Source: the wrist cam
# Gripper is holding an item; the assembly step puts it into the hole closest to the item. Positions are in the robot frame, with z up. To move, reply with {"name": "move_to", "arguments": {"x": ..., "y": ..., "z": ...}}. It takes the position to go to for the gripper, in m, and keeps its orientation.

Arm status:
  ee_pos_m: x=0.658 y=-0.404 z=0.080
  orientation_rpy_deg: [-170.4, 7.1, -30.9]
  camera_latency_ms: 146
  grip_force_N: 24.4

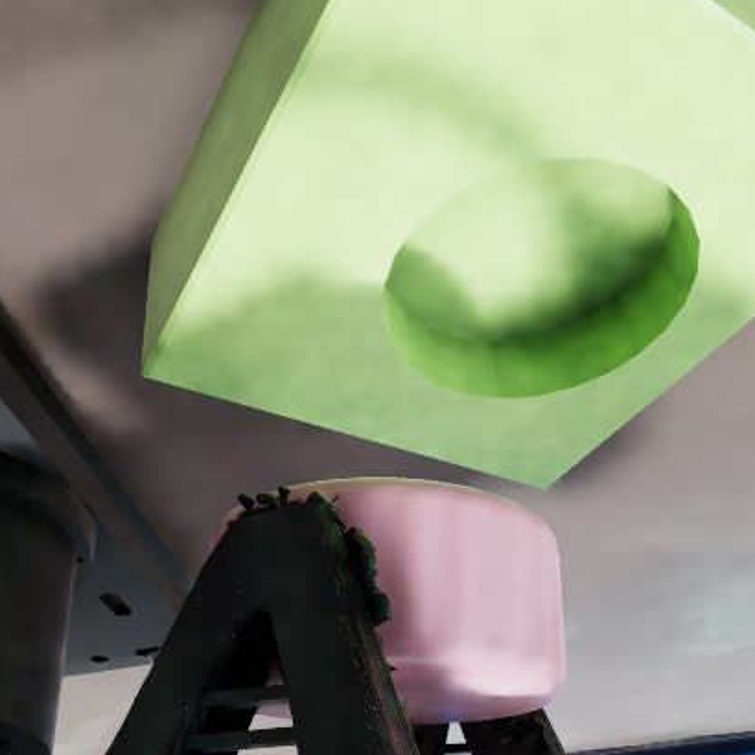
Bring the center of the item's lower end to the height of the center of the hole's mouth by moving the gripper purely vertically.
{"name": "move_to", "arguments": {"x": 0.658, "y": -0.404, "z": 0.041}}
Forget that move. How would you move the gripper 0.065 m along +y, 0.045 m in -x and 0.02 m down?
{"name": "move_to", "arguments": {"x": 0.613, "y": -0.339, "z": 0.060}}
